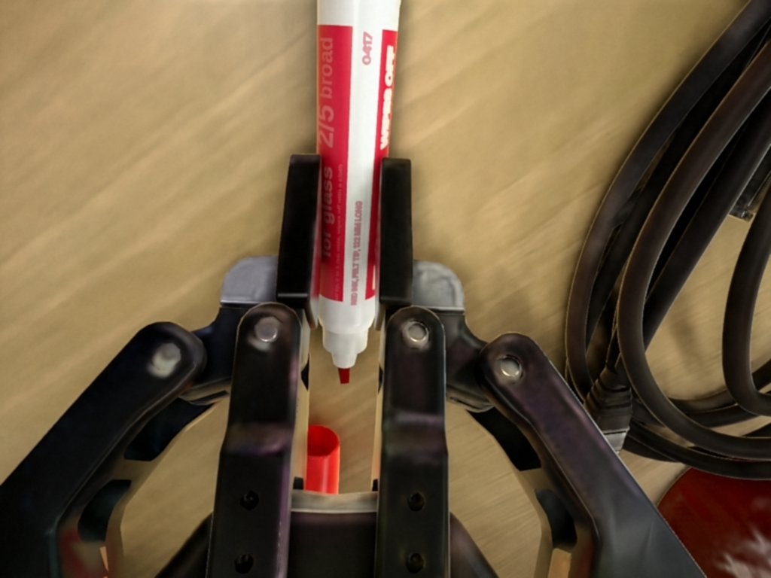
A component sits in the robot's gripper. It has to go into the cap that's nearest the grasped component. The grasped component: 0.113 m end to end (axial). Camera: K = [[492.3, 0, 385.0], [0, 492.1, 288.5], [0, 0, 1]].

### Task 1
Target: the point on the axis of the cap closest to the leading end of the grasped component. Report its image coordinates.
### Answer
(321, 380)
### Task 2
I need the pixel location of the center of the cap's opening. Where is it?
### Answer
(315, 440)
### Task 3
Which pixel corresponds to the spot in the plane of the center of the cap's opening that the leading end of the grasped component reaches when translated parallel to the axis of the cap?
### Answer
(337, 441)
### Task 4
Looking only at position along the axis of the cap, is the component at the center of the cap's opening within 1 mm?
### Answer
no
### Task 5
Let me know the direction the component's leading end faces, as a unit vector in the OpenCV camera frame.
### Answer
[-0.07, 0.90, 0.43]
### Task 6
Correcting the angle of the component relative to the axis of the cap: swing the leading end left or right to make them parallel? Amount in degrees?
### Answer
left, 4°
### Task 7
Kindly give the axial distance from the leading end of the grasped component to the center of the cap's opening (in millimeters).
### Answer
24 mm
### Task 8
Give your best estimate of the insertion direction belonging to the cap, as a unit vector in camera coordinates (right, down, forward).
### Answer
[-0.13, 0.90, 0.41]
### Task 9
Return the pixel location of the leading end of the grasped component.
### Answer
(344, 381)
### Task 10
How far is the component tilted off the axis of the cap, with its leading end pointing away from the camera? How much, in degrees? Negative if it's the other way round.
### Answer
+1
